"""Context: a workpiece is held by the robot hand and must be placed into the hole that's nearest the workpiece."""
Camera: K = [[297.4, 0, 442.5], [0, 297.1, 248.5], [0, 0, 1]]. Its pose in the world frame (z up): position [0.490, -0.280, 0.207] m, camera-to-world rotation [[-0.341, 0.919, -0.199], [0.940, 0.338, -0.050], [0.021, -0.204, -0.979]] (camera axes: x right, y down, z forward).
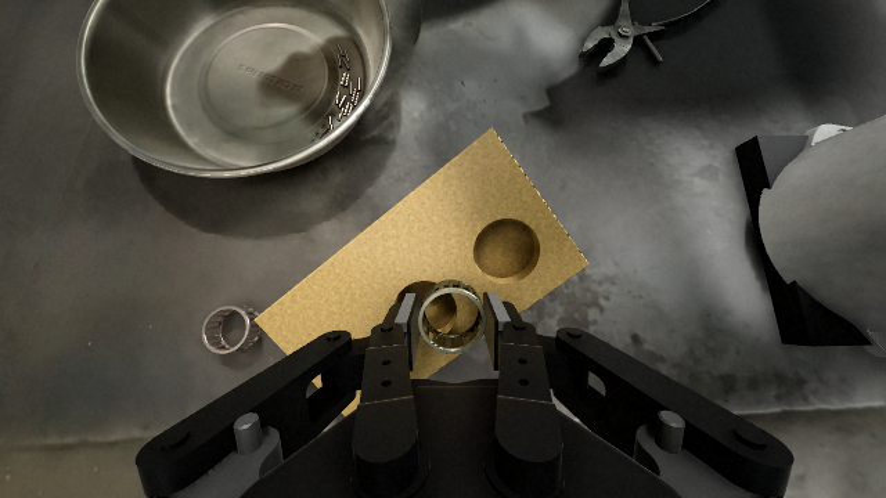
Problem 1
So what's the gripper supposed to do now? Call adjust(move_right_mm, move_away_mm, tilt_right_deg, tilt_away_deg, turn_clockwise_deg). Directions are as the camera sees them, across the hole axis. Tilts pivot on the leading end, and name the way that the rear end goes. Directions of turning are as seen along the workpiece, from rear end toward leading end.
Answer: adjust(-14.3, 3.3, 0, 3, 0)
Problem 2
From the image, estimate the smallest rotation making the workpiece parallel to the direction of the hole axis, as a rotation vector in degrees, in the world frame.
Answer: [-1, 3, 0]
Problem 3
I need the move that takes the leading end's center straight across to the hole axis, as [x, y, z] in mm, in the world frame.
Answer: [6.6, -13.0, -1.4]
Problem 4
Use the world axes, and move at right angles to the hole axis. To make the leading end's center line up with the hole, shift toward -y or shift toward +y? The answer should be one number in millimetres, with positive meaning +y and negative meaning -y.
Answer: -13.0
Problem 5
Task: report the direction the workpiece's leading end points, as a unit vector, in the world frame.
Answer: [-0.33, -0.08, -0.94]
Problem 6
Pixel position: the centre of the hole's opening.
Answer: x=425, y=311
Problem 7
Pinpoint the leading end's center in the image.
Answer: x=451, y=309
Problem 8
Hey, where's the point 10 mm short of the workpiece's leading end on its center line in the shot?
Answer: x=451, y=315
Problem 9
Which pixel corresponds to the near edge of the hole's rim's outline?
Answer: x=427, y=280
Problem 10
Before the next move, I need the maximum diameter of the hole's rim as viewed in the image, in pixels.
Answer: 64
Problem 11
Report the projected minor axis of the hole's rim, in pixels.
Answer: 59
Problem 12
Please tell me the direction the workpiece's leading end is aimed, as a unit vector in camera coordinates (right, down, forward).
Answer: [0.02, -0.14, 0.99]
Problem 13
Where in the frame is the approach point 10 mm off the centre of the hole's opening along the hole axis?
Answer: x=423, y=319
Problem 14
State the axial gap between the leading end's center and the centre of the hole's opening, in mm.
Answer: 1.8
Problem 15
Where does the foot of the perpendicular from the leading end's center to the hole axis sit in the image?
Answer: x=424, y=312
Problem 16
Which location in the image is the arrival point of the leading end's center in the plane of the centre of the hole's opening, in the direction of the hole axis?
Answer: x=451, y=308
